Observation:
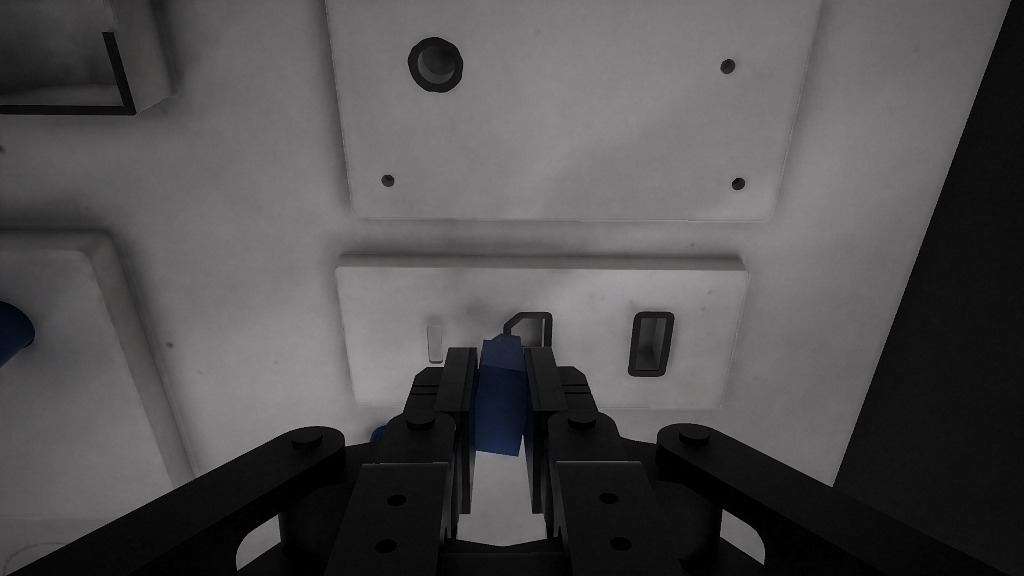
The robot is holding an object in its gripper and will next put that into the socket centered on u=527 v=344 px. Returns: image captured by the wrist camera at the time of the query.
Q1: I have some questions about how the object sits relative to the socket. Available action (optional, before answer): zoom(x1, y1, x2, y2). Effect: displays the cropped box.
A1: zoom(400, 180, 670, 450)
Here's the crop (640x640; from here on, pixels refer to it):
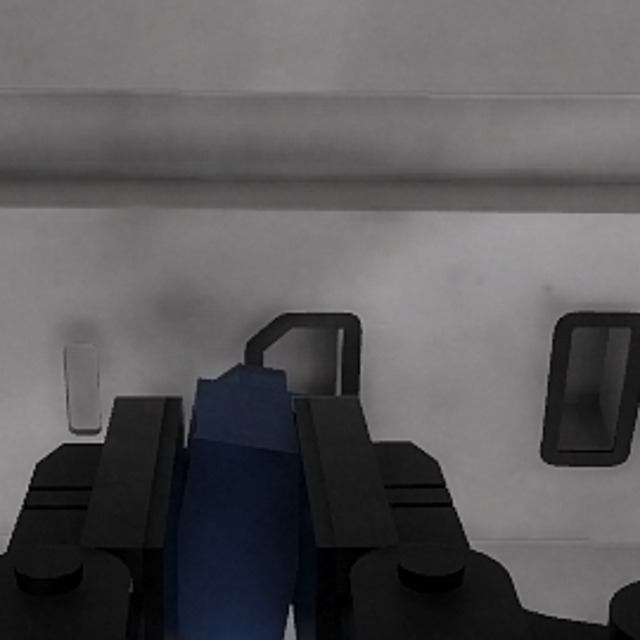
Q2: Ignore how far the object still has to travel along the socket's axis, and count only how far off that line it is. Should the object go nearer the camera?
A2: No
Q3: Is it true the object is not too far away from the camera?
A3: Yes
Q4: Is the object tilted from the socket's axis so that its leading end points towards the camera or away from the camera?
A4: Away
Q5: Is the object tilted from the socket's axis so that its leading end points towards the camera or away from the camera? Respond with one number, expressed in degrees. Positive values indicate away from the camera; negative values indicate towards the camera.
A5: +15
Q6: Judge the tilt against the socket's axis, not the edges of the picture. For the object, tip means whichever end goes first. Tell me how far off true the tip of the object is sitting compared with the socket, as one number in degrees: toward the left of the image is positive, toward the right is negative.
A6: 2°
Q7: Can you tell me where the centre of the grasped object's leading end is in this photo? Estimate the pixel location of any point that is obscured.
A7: (237, 438)
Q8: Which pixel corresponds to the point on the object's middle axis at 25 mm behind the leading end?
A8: (238, 541)
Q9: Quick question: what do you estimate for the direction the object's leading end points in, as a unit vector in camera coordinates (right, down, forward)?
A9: [-0.02, -0.28, 0.96]
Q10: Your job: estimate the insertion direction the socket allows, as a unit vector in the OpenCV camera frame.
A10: [0.01, -0.51, 0.86]
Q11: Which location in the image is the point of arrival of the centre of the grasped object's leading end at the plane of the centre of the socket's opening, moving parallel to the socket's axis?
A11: (241, 331)
